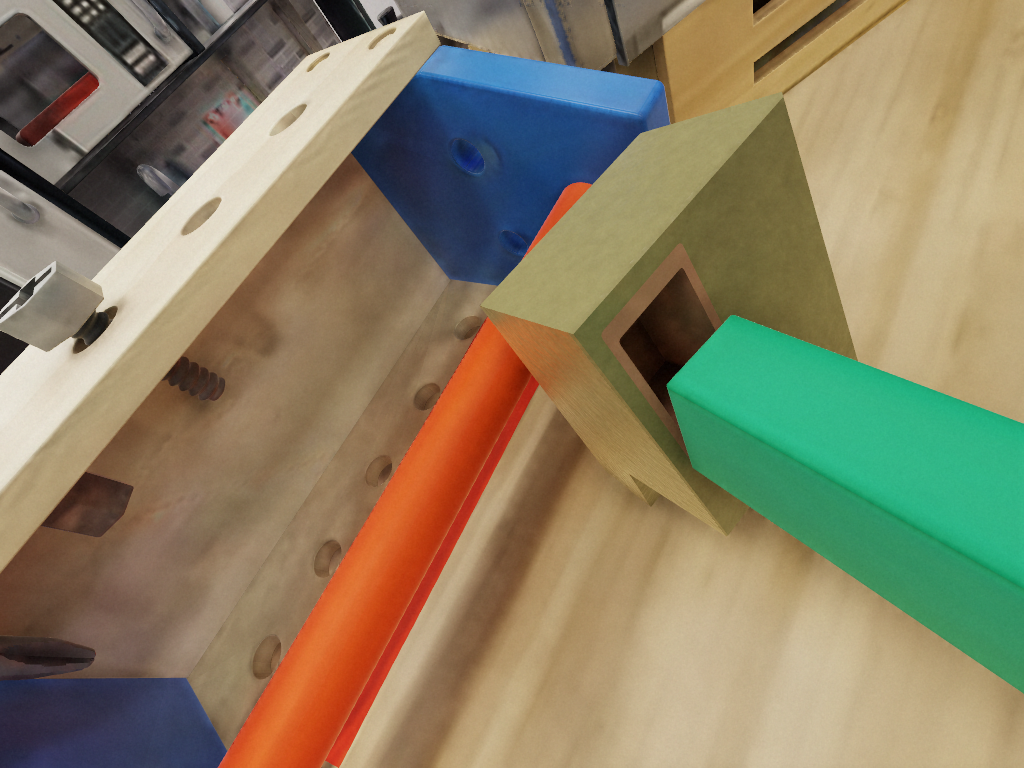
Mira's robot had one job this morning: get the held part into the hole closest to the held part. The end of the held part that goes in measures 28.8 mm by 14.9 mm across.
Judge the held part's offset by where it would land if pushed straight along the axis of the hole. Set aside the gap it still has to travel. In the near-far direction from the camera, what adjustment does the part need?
Move it nearer the camera.

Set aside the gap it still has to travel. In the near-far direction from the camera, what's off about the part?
It's too far from the camera.

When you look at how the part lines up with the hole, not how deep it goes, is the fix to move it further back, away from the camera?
No

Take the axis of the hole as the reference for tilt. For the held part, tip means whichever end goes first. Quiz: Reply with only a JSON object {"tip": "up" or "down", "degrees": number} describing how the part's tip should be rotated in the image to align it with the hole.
{"tip": "down", "degrees": 9}

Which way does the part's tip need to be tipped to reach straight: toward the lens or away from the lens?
Away from the lens, by 12°.

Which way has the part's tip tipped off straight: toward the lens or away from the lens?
Toward the lens, by 12°.

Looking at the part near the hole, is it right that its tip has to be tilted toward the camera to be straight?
No

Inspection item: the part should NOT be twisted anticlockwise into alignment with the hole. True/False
False

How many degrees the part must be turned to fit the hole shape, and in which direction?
2° counterclockwise

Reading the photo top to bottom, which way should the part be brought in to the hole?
Toward the top

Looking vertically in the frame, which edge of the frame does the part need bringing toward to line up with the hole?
The top edge
